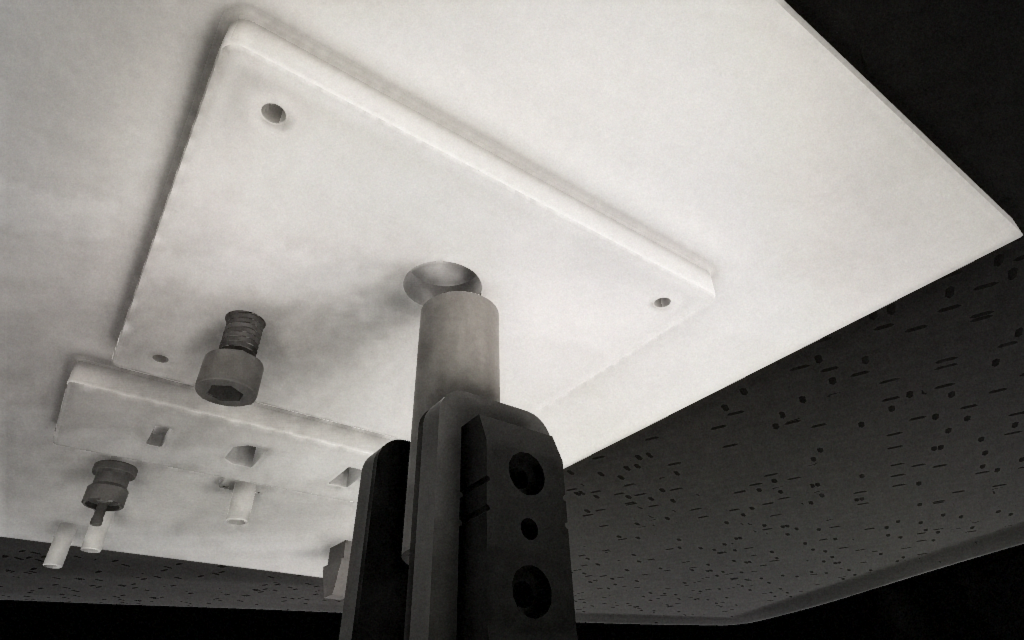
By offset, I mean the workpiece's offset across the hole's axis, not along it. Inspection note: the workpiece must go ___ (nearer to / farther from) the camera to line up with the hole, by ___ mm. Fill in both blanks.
Farther from, 5.1 mm
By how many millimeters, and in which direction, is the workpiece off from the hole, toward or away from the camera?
5.1 mm toward the camera
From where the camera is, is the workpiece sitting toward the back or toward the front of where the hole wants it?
front
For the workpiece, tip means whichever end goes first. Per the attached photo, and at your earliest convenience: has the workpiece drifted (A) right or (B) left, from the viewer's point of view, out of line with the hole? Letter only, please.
A
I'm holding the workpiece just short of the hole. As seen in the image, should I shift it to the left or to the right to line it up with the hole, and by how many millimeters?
To the left, 4.0 mm
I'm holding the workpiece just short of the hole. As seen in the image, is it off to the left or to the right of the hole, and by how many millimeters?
To the right, 4.0 mm
